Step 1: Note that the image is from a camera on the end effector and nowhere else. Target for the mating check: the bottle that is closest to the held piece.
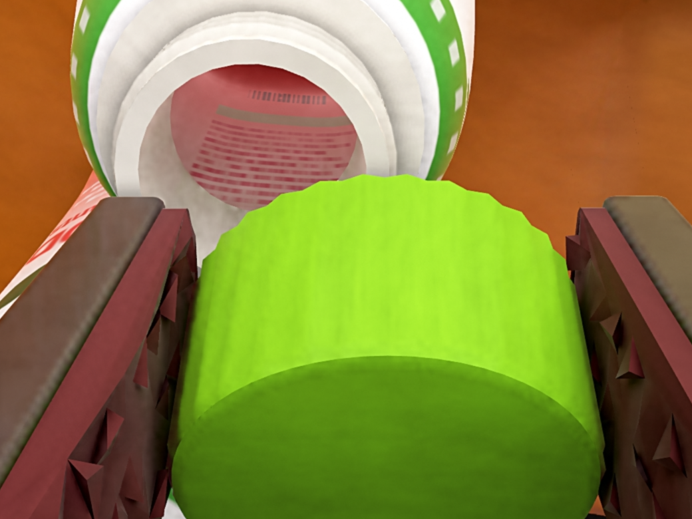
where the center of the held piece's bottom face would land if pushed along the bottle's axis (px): [374, 265]
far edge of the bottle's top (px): [256, 302]
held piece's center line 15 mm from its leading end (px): [385, 481]
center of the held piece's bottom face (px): [383, 325]
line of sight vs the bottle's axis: 18°
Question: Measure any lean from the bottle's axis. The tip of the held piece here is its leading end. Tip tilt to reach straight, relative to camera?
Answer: 20° away from the camera.
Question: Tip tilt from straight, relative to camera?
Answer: 20° toward the camera.
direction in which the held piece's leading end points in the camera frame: [0.00, -0.70, 0.72]
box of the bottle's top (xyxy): [114, 38, 389, 301]
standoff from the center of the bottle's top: 12.5 mm
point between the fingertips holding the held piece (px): [382, 295]
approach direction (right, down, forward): [-0.05, -0.41, 0.91]
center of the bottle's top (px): [253, 178]
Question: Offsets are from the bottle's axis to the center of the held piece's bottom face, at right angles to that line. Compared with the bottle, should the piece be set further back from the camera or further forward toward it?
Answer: Further forward
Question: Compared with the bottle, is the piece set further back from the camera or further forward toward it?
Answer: Further back
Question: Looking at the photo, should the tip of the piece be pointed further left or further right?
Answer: It should be pointed further left.
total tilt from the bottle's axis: 20°
